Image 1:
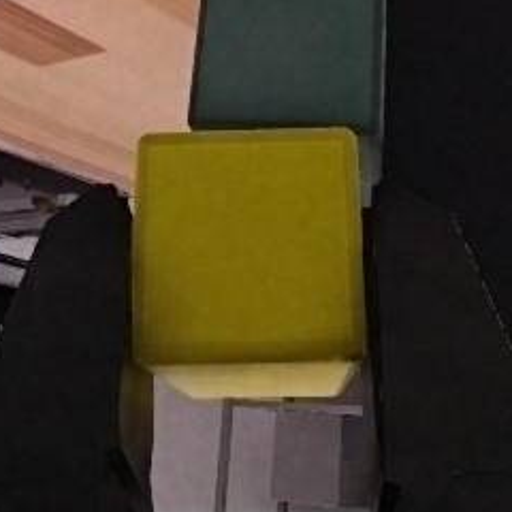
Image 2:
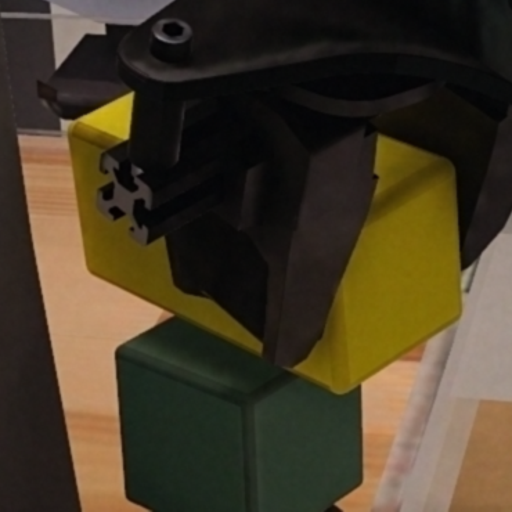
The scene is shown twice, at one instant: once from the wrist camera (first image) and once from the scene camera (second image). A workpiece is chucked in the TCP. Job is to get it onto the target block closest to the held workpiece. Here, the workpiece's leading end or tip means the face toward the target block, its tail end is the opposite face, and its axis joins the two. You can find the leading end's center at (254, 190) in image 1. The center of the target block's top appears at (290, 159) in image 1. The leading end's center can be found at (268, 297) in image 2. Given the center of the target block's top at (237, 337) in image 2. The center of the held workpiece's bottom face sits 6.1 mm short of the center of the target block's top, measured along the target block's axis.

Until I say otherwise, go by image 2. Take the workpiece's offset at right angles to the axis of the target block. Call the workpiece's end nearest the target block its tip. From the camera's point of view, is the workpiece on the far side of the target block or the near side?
The far side
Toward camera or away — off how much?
1.8 mm away from the camera.
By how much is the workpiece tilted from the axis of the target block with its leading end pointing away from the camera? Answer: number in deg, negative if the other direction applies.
4
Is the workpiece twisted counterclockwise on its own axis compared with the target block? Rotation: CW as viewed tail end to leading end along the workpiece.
No
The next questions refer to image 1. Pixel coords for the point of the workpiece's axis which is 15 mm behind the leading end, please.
(256, 286)
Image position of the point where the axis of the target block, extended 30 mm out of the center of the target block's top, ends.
(278, 350)
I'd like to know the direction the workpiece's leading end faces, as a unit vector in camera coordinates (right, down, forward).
[-0.01, -0.92, 0.38]
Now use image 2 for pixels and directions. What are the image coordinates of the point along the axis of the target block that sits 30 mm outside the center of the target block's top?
(228, 168)
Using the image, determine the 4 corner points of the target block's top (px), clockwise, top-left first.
(109, 346), (228, 280), (365, 329), (247, 400)
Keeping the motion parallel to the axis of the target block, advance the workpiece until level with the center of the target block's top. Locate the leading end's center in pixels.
(270, 330)
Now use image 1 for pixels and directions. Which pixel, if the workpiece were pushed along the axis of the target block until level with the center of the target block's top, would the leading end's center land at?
(257, 153)
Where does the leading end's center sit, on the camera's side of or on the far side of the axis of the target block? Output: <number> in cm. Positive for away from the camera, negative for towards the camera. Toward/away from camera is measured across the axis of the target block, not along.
-0.21
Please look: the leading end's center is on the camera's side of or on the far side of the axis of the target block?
Camera's side
